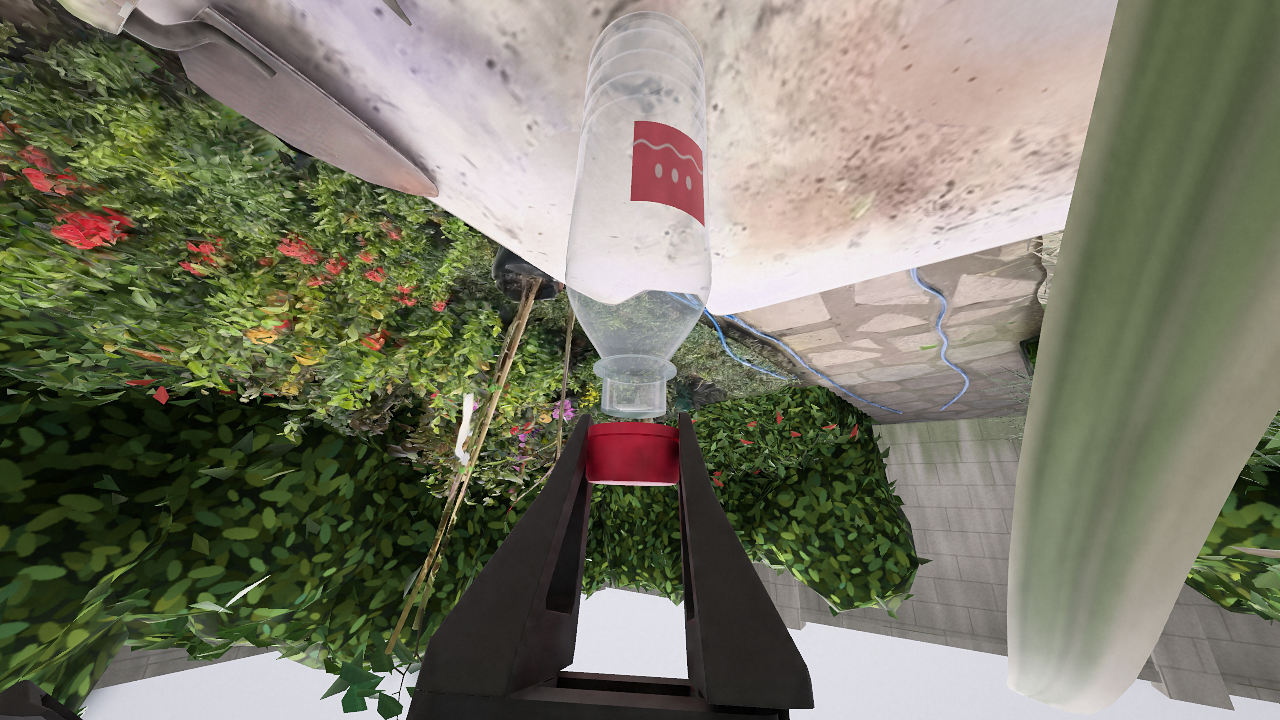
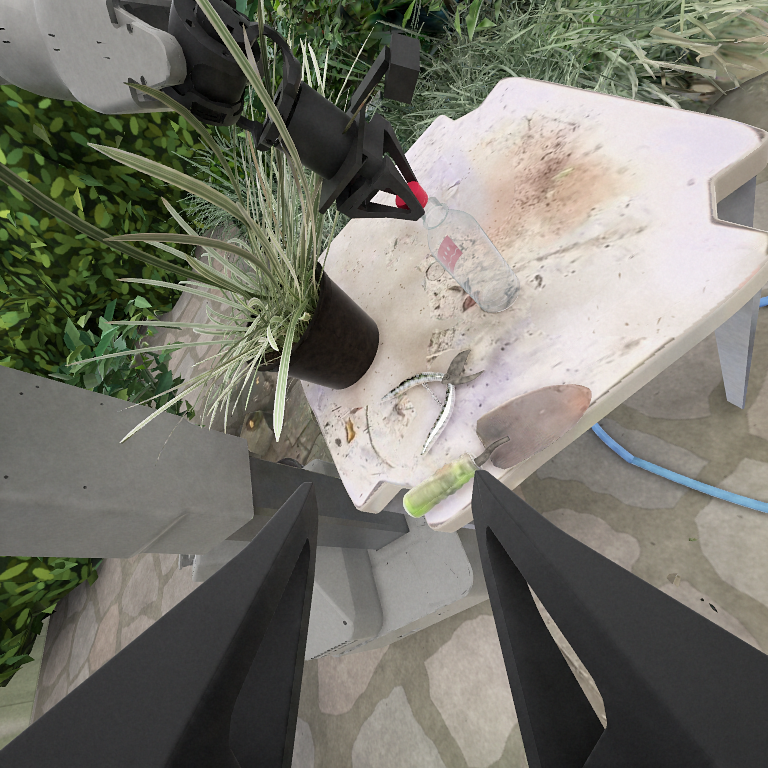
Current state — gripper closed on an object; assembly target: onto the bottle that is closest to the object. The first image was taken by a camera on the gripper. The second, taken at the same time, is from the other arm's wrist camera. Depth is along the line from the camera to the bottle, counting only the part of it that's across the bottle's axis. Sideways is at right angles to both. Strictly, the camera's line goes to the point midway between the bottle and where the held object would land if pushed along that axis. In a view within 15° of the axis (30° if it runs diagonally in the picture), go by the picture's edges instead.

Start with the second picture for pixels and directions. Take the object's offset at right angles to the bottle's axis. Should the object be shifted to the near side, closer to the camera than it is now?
Yes
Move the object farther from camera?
No
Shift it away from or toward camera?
Toward
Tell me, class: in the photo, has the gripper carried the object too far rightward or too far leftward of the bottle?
It has carried it too far leftward.
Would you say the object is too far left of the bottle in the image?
Yes
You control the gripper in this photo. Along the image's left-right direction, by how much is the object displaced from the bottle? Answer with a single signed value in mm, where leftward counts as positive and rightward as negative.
+7.8 mm
